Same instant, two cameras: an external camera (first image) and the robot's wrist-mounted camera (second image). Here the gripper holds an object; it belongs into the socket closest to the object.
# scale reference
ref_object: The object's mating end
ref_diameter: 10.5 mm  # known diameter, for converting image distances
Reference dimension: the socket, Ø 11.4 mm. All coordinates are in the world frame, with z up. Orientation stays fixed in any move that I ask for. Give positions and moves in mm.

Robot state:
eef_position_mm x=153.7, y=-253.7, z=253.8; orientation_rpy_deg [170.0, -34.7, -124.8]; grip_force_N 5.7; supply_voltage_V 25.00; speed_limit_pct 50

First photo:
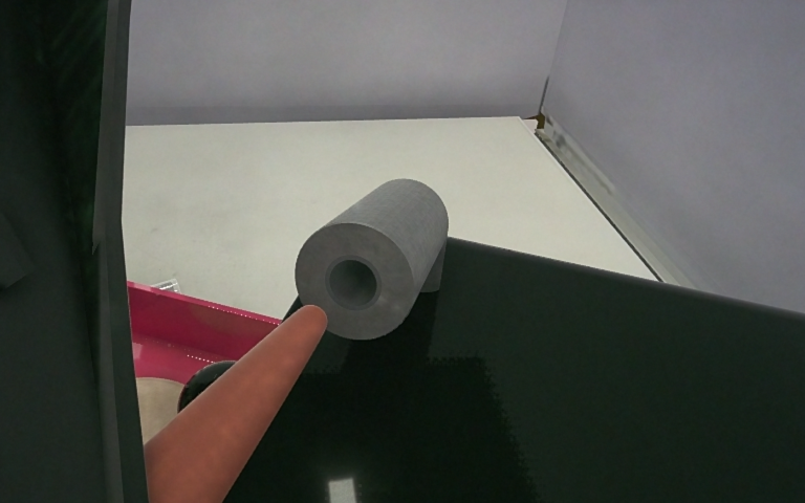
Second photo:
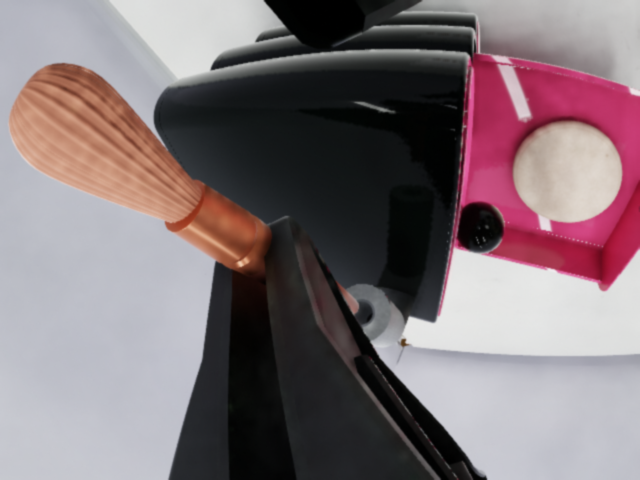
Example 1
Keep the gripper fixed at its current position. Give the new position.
x=153.7, y=-253.7, z=253.8
